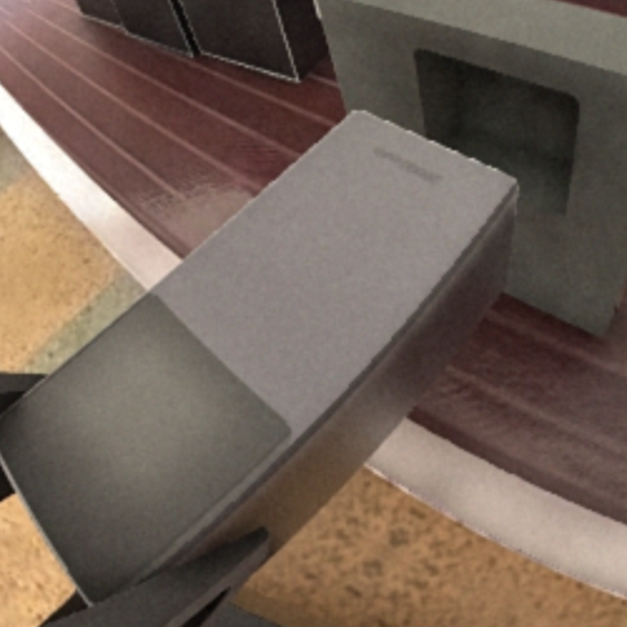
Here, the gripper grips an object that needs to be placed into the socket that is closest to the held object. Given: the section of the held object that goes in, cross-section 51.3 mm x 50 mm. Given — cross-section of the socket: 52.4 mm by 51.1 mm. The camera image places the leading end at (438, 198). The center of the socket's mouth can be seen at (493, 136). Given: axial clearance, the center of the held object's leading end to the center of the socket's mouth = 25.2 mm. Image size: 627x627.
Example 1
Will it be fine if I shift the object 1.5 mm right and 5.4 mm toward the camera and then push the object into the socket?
Yes. It's already straight, so go ahead.
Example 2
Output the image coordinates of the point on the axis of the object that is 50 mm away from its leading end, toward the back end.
(318, 328)
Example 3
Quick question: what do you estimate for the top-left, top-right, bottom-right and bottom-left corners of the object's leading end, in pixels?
(357, 104), (521, 175), (509, 281), (380, 212)
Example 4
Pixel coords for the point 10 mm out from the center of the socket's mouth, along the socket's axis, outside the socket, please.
(476, 158)
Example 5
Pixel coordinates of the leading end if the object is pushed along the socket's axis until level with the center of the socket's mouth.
(483, 142)
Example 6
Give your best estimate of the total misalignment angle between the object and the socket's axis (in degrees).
1 degree
